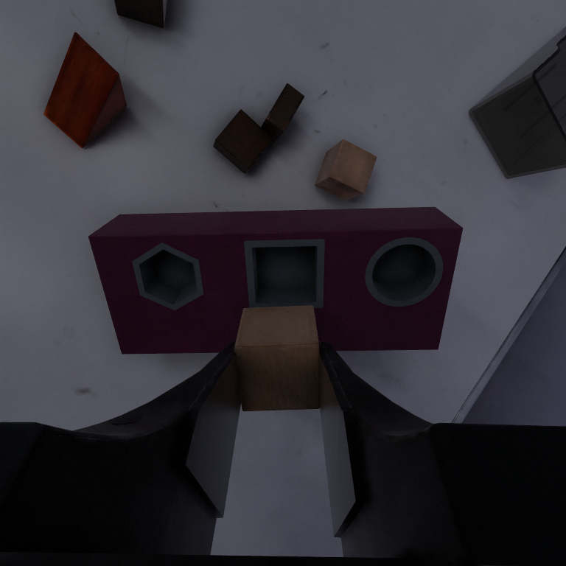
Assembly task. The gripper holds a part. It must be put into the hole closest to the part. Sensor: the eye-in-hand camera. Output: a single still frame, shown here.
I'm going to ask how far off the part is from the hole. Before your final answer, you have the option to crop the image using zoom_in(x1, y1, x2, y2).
zoom_in(190, 180, 390, 380)
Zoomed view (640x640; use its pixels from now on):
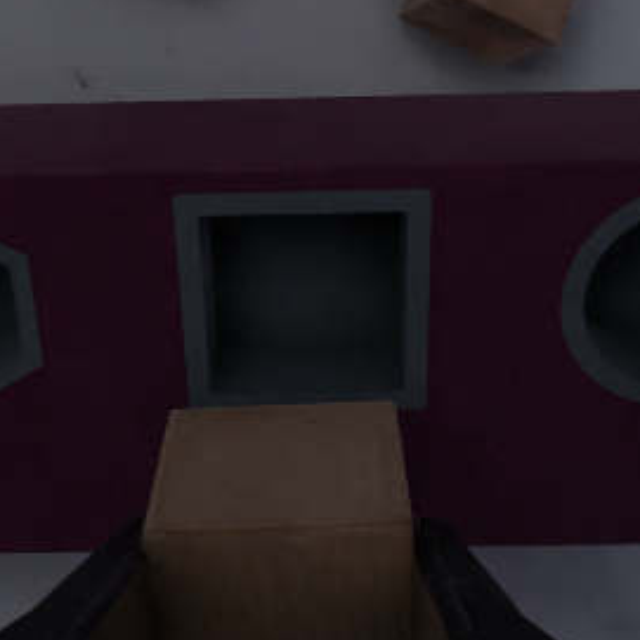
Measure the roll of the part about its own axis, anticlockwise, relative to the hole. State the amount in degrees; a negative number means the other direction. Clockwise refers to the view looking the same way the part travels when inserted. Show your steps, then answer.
Across its leading end, its midline runs from [179, 501] to [397, 493]
Matched to the hole, that would run from [179, 499] to [397, 495]
So it's rolled about 1° anticlockwise
=> +1
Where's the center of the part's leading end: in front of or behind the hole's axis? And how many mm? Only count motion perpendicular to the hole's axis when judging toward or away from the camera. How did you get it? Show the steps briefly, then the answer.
Leading end at [288, 497], hole at [304, 306]
Gap along the axis ≈ 29.6 mm
Pushed straight in, it lands at [291, 391]
Its miss has a component of 84.8 px away from the viewer
Scale that way ≈ 5.54 px/mm
Offset = 84.8 / 5.54 = 15.3 mm
=> 15.3 mm behind
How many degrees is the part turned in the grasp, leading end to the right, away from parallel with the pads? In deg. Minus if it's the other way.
-1
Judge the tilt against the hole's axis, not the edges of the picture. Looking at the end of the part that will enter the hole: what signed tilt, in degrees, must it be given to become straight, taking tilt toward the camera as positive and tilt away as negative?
3°
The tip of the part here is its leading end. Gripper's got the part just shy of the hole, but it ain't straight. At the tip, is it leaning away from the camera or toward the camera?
Away
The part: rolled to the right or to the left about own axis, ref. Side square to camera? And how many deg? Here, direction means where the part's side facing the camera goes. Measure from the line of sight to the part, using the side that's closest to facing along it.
5° left
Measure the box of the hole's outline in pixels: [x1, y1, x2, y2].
[197, 211, 407, 394]
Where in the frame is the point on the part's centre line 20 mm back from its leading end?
[285, 585]
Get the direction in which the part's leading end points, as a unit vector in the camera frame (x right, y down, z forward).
[0.01, -0.41, 0.91]
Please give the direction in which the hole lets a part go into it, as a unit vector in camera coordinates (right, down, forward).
[0.01, -0.45, 0.89]
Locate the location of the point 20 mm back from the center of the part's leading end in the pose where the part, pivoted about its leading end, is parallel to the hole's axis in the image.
[284, 591]
